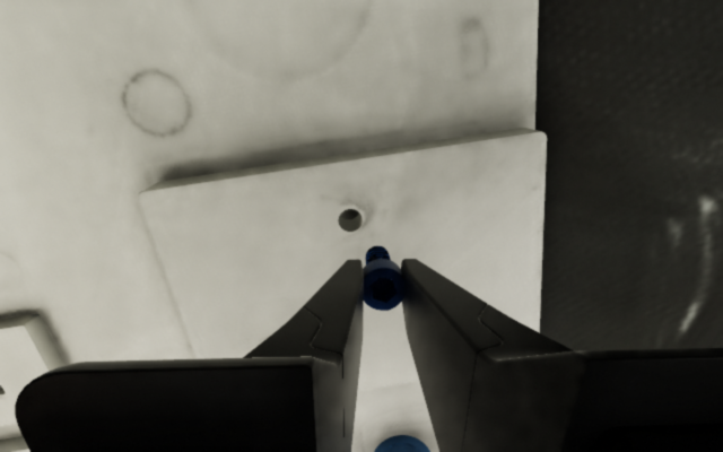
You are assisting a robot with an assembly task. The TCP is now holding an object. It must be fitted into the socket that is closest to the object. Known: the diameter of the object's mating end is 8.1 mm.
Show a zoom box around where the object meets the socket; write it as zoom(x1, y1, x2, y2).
zoom(270, 170, 440, 340)
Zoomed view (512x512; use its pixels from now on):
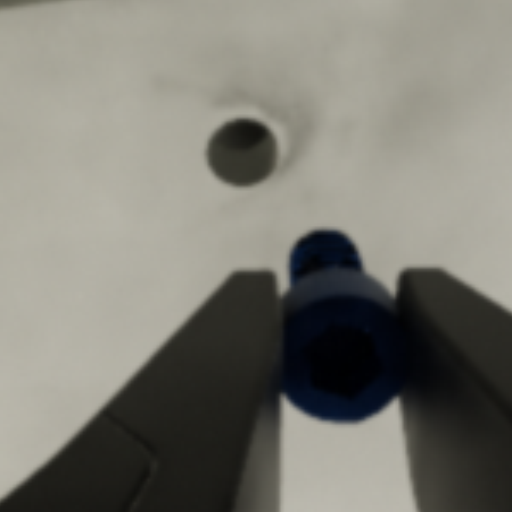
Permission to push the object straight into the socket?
Not yet. Swing the object's rear end 6.9 deg farther from the camera, pivoting on its leading end. Move the object 0.007 m left and 0.008 m closer to the camera. Then guide it straight in.
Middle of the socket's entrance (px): (242, 153)
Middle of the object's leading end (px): (323, 261)
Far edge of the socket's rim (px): (249, 185)
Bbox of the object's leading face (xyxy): [288, 227, 359, 295]
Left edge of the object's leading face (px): (288, 267)
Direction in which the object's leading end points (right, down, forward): [-0.02, -0.24, 0.97]
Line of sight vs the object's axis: 19.1 deg
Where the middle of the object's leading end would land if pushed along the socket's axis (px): (309, 200)
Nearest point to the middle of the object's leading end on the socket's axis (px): (249, 208)
